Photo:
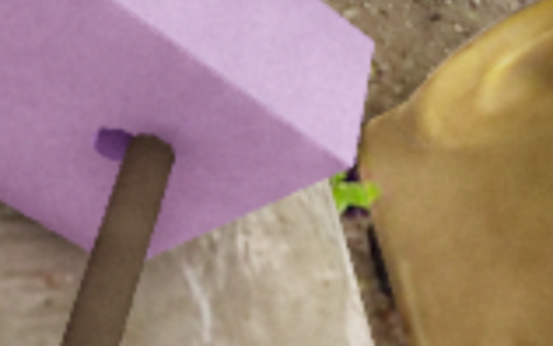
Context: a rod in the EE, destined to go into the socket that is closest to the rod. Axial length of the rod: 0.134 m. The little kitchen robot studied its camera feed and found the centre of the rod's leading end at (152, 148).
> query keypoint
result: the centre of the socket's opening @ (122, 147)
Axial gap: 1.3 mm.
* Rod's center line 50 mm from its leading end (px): (100, 311)
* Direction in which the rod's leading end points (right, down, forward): [0.26, -0.74, 0.62]
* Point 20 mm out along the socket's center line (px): (100, 211)
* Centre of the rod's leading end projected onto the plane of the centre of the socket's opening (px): (153, 144)

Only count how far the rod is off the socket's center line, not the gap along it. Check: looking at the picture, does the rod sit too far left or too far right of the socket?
Too far right

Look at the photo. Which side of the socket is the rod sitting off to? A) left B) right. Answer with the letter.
B

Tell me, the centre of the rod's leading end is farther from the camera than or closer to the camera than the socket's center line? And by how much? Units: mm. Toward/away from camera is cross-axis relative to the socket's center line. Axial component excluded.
Closer, 6 mm

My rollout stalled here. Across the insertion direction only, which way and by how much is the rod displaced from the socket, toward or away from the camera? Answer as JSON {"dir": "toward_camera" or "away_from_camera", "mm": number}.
{"dir": "toward_camera", "mm": 6}

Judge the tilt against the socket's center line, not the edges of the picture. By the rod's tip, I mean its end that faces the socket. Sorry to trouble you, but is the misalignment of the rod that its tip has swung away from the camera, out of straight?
Yes

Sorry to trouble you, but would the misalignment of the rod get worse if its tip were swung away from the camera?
Yes
